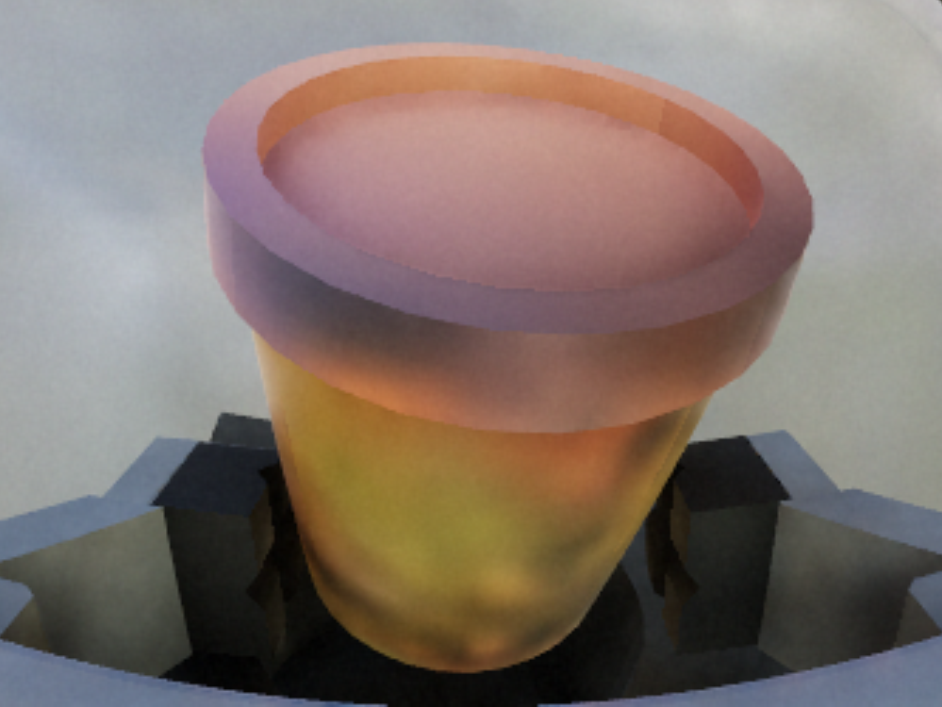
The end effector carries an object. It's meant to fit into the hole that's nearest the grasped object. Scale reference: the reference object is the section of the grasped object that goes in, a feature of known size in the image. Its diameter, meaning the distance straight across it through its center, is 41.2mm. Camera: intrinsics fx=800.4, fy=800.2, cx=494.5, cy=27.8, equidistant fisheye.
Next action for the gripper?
Tilt the object's back end 7° away from the camera, pivoting on its leading end. Shift the object 4 mm towards the camera. Then push it straight in.
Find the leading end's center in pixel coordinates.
[455, 549]
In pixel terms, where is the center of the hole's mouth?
[447, 602]
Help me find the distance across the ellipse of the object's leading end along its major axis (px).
297
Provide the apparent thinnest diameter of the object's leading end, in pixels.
223
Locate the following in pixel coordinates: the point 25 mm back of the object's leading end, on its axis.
[476, 406]
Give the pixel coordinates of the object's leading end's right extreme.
[602, 566]
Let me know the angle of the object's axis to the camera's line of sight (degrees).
36
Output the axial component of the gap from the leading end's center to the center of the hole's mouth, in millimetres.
5
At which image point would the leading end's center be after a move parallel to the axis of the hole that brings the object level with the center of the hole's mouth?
[450, 577]
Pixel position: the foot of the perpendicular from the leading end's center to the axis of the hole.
[452, 574]
